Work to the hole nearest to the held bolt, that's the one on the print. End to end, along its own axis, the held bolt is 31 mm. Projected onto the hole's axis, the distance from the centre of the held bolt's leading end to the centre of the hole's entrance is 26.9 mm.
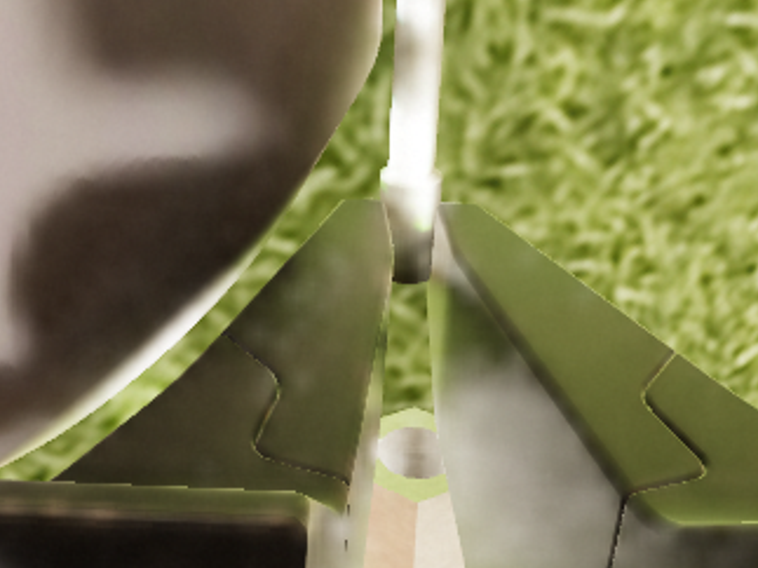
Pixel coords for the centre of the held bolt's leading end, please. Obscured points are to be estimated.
(406, 268)
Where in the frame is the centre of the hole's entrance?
(416, 452)
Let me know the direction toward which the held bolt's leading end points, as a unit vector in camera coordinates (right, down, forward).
[0.00, 0.91, 0.42]
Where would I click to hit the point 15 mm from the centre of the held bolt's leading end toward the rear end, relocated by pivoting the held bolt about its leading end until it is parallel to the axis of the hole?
(412, 131)
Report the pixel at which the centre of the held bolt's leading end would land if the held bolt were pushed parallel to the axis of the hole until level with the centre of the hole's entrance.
(396, 477)
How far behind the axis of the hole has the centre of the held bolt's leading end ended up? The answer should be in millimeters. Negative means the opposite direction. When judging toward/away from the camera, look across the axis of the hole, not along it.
-4
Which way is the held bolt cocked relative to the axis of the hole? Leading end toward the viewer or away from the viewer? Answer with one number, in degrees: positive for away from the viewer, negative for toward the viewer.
-2
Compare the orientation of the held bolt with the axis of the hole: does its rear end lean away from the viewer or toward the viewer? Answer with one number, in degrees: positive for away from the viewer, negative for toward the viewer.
+2
